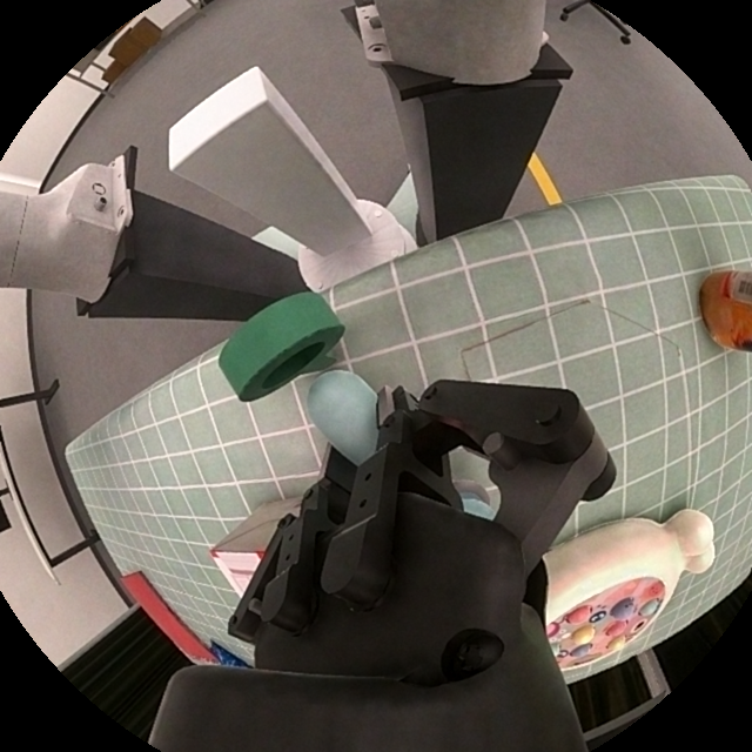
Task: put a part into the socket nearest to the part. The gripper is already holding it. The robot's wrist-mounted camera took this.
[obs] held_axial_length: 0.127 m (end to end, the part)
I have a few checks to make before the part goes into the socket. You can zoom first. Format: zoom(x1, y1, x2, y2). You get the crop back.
zoom(230, 290, 410, 470)
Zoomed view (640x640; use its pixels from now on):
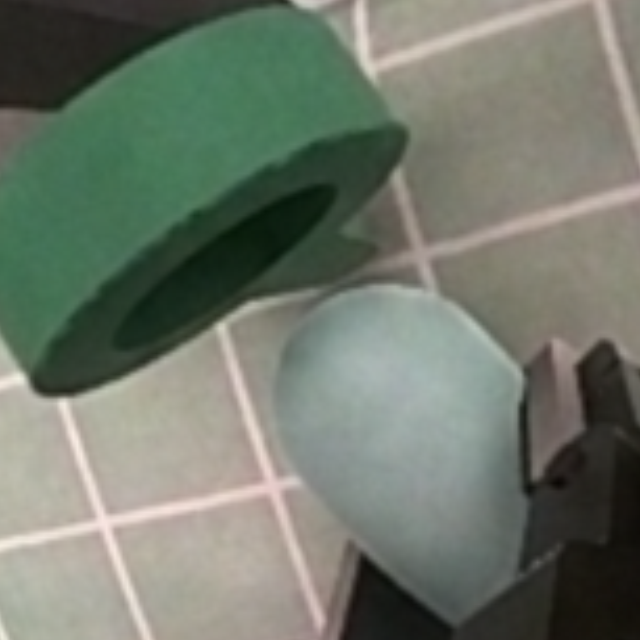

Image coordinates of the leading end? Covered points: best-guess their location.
(310, 314)

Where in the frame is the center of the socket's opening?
(226, 269)

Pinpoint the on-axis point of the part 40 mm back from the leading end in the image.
(507, 536)

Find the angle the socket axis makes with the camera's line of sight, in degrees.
78 degrees

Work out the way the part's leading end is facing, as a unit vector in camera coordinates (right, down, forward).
[-0.67, -0.74, 0.09]

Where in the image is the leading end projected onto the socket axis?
(273, 336)

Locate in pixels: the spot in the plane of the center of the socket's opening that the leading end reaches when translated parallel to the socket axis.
(264, 249)

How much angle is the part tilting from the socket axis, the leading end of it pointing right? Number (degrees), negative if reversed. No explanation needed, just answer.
-5

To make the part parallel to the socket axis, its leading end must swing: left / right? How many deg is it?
Right, 5 degrees

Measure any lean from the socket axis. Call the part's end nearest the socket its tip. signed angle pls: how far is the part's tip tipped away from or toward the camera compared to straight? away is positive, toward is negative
+4°

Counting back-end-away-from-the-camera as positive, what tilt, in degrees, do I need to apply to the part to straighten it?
4 degrees

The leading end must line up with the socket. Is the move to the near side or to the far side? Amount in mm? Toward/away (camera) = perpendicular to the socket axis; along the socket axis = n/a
Can't tell exactly from this view: probably between 8.0 mm to the near side and 3.0 mm to the far side. A closer look or another angle would help.
